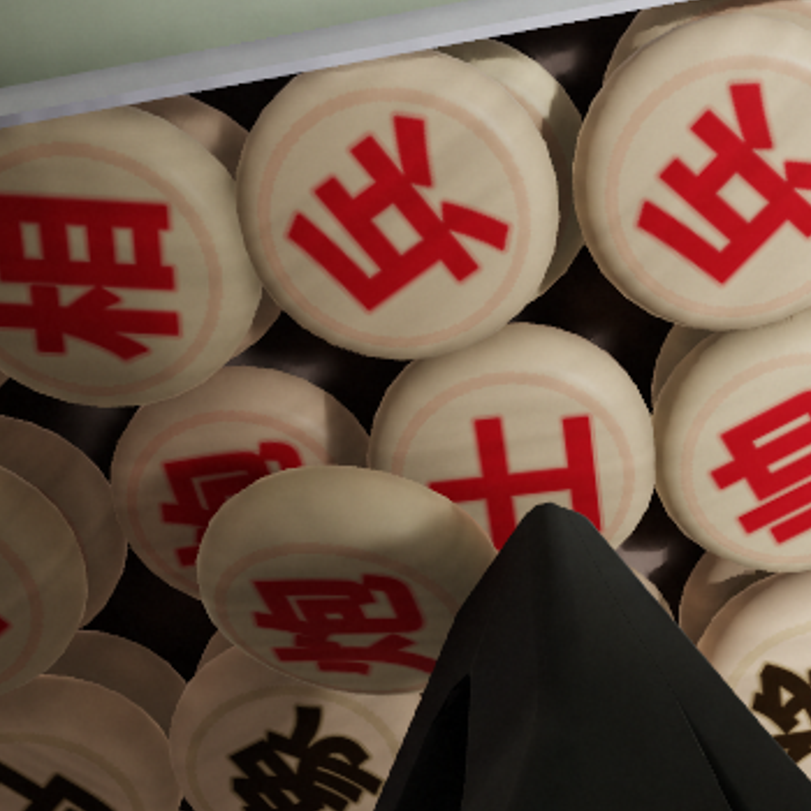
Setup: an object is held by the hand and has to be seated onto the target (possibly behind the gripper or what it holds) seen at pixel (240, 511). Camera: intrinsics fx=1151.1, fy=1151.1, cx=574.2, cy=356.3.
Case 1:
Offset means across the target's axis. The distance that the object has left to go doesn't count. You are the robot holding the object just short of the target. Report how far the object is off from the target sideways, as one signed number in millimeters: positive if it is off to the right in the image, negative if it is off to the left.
+12.0 mm
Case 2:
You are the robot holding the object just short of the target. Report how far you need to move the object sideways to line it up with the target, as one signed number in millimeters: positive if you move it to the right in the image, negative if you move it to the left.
-12.0 mm
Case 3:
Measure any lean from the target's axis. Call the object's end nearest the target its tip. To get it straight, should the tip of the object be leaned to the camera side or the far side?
Lean it 20° to the far side.
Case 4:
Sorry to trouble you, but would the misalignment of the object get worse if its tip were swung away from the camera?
No
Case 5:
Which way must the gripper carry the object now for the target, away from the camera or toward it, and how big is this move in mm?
Away from the camera, 6.9 mm.
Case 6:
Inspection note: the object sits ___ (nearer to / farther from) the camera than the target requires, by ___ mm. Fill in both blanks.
Nearer to, 6.9 mm
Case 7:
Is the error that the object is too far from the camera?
No
